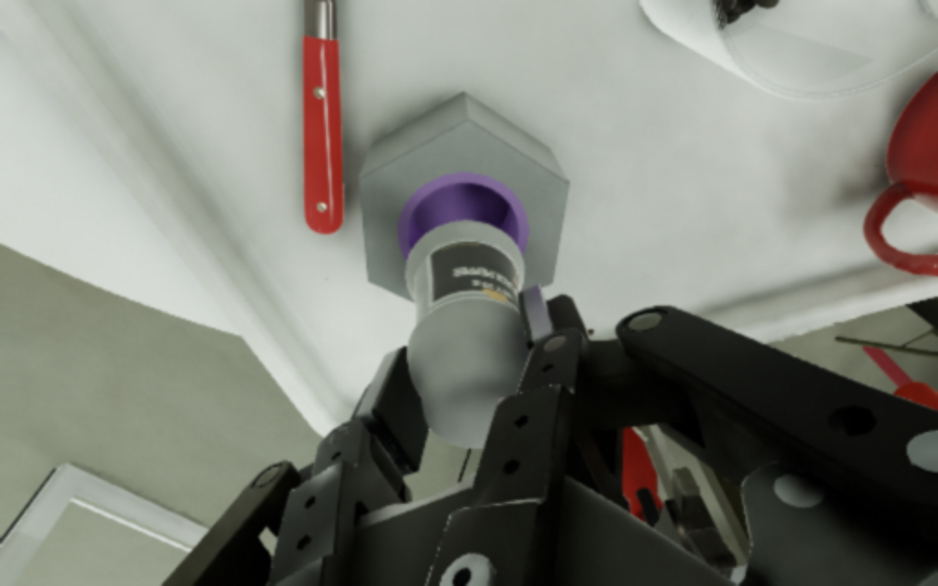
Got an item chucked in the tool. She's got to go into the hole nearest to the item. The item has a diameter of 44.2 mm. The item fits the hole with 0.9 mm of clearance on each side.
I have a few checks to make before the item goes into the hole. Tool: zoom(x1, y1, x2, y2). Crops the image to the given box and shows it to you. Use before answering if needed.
zoom(270, 110, 690, 530)
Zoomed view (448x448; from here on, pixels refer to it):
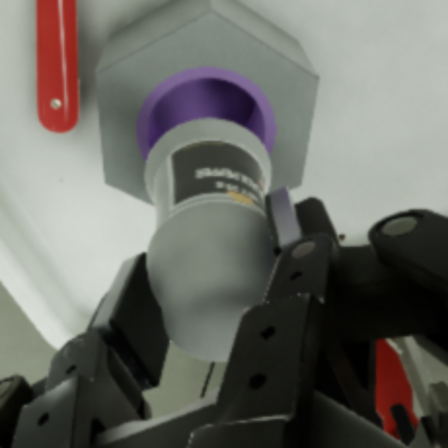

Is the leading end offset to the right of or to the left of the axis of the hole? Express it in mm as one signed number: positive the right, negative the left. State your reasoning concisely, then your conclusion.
Leading end at [208, 174], hole at [206, 134]
Gap along the axis ≈ 23.9 mm
Pushed straight in, it lands at [205, 141]
Its miss has a component of 1.4 px to the left
Scale that way ≈ 2.56 px/mm
Offset = 1.4 / 2.56 = 0.5 mm
Answer: -0.5

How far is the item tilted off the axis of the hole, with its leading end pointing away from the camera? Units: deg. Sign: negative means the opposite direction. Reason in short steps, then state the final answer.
Leading end at [208, 174]
50 mm back along its center line: [217, 271]
If it were straight, that would be at [215, 271]
The difference has a component of 0.6 px nearer to the camera
At about 2.7 px/mm, that's 0.6 / 2.7 = 0.2 mm
Its back end leans asin(0.2 / 50) = 0° that way
Answer: 0

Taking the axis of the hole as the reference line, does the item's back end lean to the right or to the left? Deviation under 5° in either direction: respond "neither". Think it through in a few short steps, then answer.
Leading end at [208, 174]
50 mm back along its center line: [217, 271]
If it were straight, that would be at [215, 271]
The difference has a component of 1.3 px to the right
At about 3.64 px/mm, that's 1.3 / 3.64 = 0.4 mm
Its back end leans asin(0.4 / 50) = 0° that way
Answer: neither

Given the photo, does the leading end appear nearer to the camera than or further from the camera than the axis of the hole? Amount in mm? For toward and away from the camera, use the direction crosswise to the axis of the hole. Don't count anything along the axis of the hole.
Further, 3.1 mm
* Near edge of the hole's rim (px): [202, 78]
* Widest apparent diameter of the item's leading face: 125 px
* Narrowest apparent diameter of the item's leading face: 106 px
